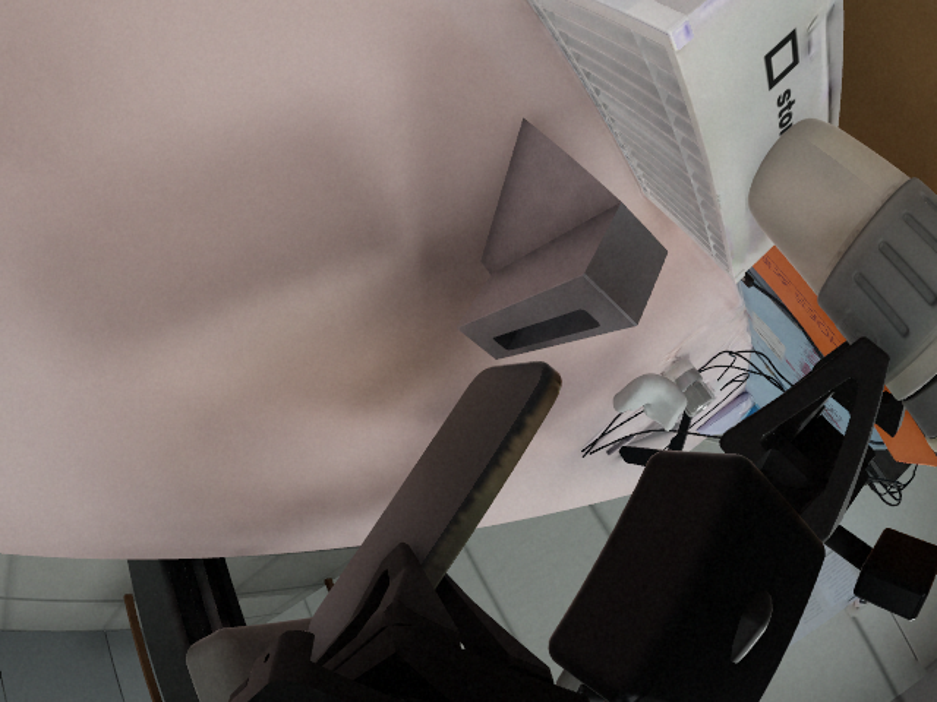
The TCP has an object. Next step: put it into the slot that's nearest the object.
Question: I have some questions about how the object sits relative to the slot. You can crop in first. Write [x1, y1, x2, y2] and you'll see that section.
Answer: [220, 210, 620, 610]
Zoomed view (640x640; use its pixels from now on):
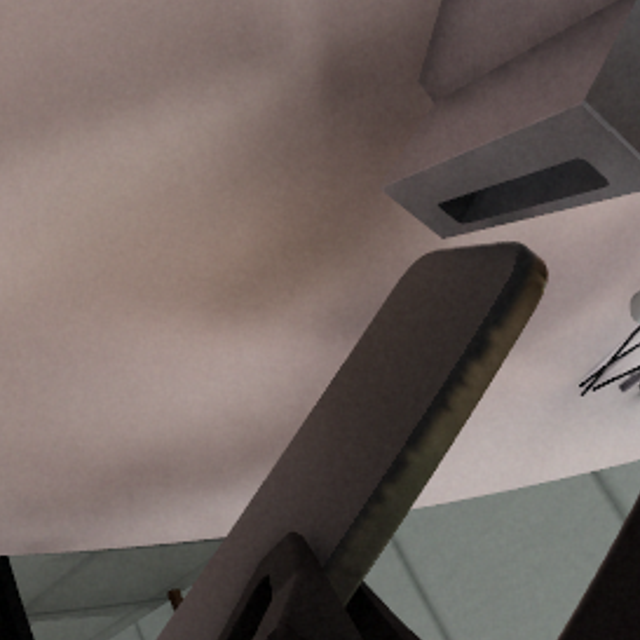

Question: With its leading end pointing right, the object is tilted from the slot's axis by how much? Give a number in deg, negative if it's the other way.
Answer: 2

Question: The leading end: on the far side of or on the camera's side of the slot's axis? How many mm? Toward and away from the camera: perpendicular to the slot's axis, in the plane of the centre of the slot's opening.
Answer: Far side, 1 mm

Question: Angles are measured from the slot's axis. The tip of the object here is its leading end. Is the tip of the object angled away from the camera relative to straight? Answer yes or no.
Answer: no

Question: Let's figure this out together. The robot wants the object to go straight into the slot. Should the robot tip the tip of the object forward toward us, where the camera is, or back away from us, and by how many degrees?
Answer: Back away from us, 5 degrees.

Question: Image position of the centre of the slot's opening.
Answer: (512, 196)

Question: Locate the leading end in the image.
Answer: (482, 252)

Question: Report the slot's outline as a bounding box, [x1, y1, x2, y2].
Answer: [435, 156, 613, 225]

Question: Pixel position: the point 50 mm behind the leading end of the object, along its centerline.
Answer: (385, 402)

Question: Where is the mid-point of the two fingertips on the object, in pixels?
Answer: (301, 559)

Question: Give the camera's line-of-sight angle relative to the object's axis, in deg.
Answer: 73°

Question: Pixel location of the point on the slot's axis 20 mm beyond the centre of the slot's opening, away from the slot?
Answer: (481, 251)

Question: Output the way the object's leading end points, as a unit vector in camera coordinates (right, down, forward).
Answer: [0.54, -0.80, 0.27]

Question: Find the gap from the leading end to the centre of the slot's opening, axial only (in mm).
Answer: 20 mm

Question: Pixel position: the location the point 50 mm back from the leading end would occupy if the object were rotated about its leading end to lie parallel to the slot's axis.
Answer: (393, 405)

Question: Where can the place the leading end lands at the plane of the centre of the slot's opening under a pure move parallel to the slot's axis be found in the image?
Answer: (513, 197)
